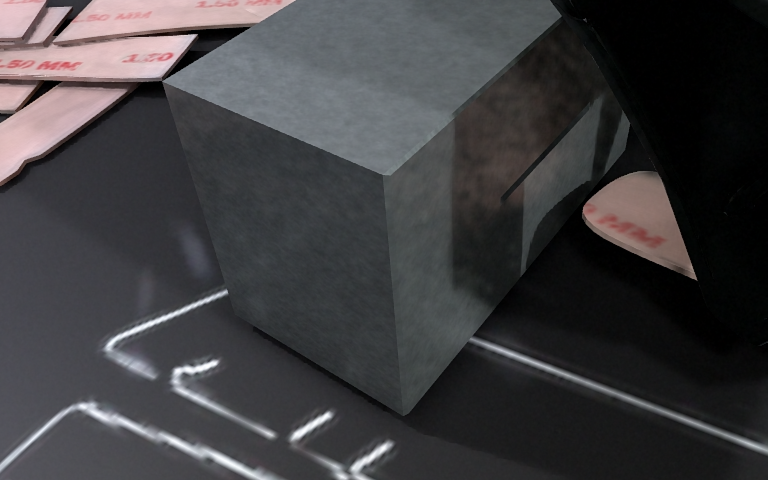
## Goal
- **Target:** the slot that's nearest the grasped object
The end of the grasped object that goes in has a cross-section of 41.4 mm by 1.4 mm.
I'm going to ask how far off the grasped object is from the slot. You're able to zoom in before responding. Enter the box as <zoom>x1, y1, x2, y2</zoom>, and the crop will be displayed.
<zoom>410, 10, 710, 310</zoom>
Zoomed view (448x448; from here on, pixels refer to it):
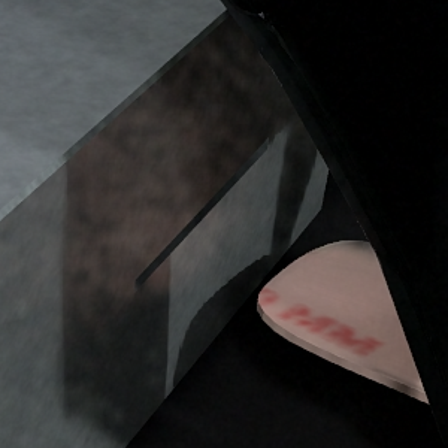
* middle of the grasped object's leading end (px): (284, 271)
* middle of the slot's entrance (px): (205, 210)
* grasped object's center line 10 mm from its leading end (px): (341, 291)
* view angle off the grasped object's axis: 72°
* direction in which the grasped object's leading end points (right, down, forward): [-0.77, -0.36, 0.53]
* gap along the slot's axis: 8.9 mm
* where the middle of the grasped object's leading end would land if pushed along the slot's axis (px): (236, 253)
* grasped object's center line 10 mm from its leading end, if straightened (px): (341, 292)
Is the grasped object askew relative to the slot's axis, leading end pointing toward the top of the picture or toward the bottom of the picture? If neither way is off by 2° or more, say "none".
none
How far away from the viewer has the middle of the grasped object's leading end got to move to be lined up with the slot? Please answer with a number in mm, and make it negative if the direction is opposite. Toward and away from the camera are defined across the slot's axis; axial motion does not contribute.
-22.6
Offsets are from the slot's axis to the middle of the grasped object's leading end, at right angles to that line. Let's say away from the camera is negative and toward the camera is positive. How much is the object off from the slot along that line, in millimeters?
-22.6 mm
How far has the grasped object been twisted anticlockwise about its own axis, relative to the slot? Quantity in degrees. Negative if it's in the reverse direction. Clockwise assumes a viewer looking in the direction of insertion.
-12
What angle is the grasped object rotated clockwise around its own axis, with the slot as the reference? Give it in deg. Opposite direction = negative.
12
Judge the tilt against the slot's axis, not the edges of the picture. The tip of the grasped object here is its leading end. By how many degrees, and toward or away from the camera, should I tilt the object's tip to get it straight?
4 degrees, toward the camera.
